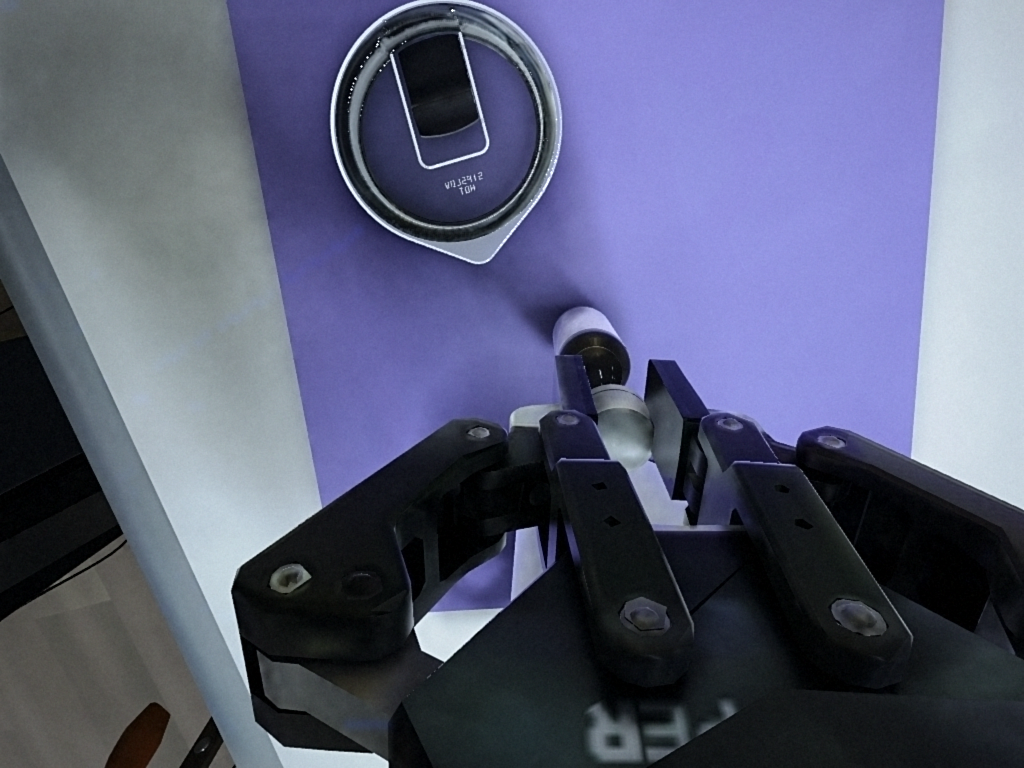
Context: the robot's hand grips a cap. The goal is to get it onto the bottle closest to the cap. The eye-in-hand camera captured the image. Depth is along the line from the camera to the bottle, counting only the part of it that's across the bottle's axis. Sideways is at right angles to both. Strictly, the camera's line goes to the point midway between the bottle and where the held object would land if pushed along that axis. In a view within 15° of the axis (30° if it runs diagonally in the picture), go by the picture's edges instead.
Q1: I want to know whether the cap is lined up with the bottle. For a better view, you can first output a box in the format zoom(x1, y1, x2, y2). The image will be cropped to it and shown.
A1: zoom(510, 300, 670, 460)
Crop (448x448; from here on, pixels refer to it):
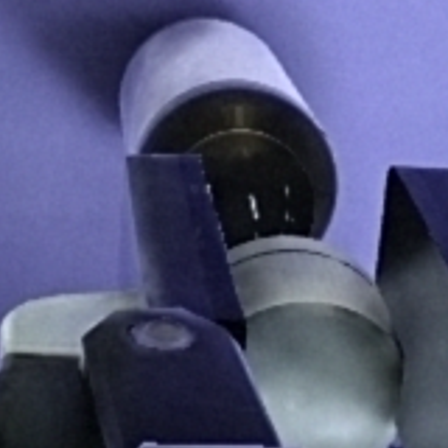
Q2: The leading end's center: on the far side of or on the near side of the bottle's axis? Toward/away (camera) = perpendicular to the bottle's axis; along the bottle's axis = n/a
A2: far side
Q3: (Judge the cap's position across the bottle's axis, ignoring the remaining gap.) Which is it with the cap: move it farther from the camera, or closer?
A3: Move it closer to the camera, 7.8 mm.
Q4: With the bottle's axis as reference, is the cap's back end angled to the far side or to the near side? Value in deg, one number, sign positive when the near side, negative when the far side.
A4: -11
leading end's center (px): (277, 331)
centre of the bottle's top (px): (241, 209)
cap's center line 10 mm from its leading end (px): (293, 381)
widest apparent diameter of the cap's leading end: 217 px
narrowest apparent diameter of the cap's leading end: 186 px
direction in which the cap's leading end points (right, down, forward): [-0.01, -0.43, 0.90]
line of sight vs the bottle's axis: 15°
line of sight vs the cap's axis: 30°
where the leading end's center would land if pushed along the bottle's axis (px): (258, 274)
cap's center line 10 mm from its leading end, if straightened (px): (288, 364)
